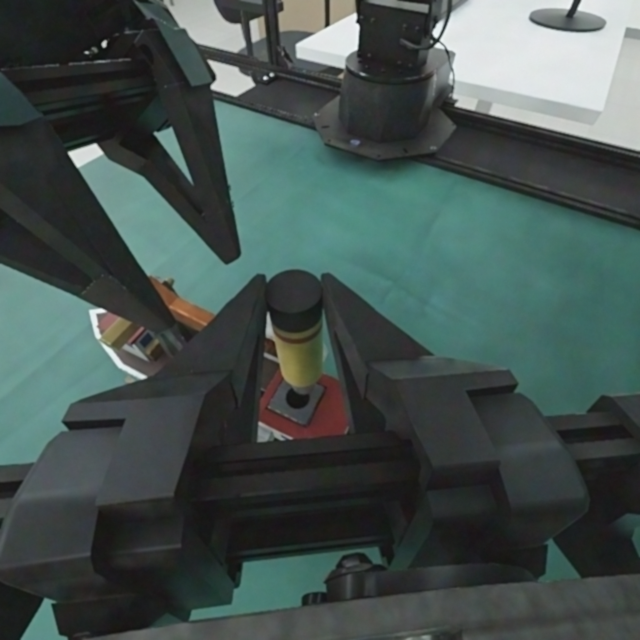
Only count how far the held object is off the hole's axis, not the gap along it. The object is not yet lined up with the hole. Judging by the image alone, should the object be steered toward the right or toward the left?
Toward the left

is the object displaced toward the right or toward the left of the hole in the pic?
toward the right

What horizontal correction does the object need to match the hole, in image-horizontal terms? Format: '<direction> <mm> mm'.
left 5 mm

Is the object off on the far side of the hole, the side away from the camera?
Yes

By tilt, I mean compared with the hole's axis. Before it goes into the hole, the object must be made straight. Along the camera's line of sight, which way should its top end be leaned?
Toward the camera

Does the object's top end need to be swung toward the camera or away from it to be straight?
The top end needs to be swung toward the camera.
